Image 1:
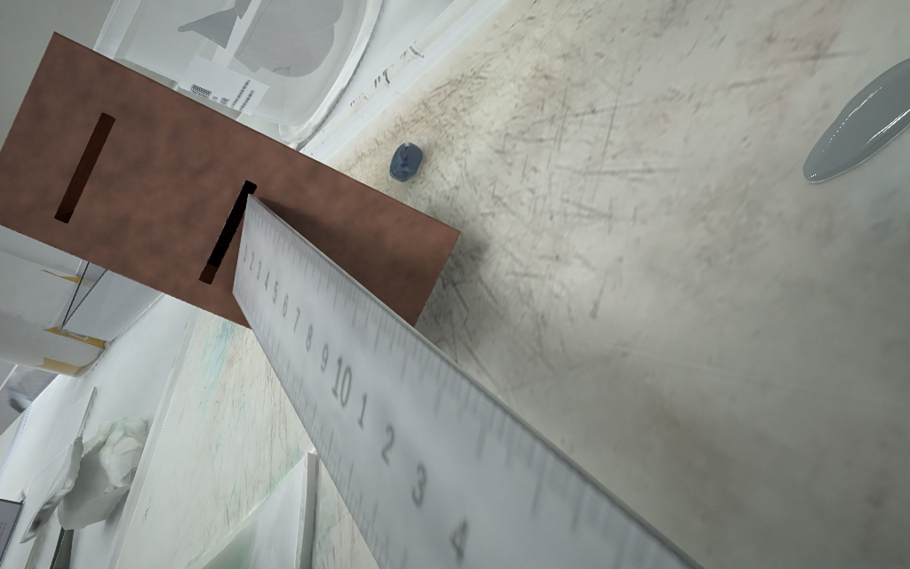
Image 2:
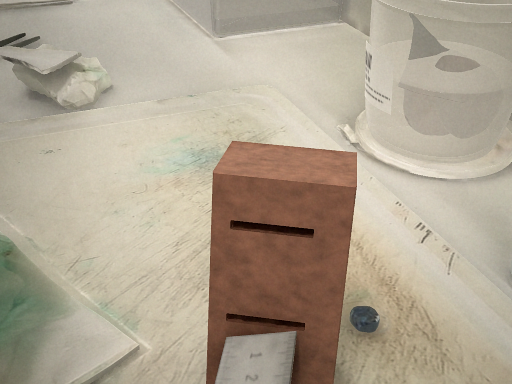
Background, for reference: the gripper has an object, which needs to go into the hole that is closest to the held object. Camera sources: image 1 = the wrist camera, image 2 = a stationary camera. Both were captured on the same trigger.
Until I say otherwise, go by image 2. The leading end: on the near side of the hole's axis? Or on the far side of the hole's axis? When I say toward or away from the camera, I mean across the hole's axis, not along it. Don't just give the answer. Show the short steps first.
Leading end at [261, 334], hole at [265, 322]
Gap along the axis ≈ 1.7 mm
Pushed straight in, it lands at [261, 332]
Its miss has a component of 10.5 px to the far side
Scale that way ≈ 2.45 px/mm
Offset = 10.5 / 2.45 = 4.3 mm
Answer: Far side
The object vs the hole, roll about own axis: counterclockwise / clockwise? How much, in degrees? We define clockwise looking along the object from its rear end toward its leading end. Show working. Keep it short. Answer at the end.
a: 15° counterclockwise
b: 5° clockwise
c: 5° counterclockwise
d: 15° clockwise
Across its leading end, its midline runs from [226, 337] to [296, 331]
Matched to the hole, that would run from [225, 330] to [297, 339]
So it's rolled about 15° counterclockwise
Answer: a
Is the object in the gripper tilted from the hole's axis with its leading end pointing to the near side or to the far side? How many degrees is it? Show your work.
Leading end at [261, 334]
10 mm back along its center line: [257, 355]
If it were straight, that would be at [257, 351]
The difference has a component of 4.3 px to the far side
At about 2.52 px/mm, that's 4.3 / 2.52 = 1.7 mm
Its rear end leans asin(1.7 / 10) = 10° that way, so its leading end points to the near side
Answer: 10° to the near side
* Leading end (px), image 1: [242, 244]
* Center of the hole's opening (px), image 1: [227, 232]
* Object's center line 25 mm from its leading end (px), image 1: [257, 264]
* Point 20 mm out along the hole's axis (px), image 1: [223, 242]
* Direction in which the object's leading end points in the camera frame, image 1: [-0.38, -0.23, 0.90]
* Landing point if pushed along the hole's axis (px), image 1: [242, 243]
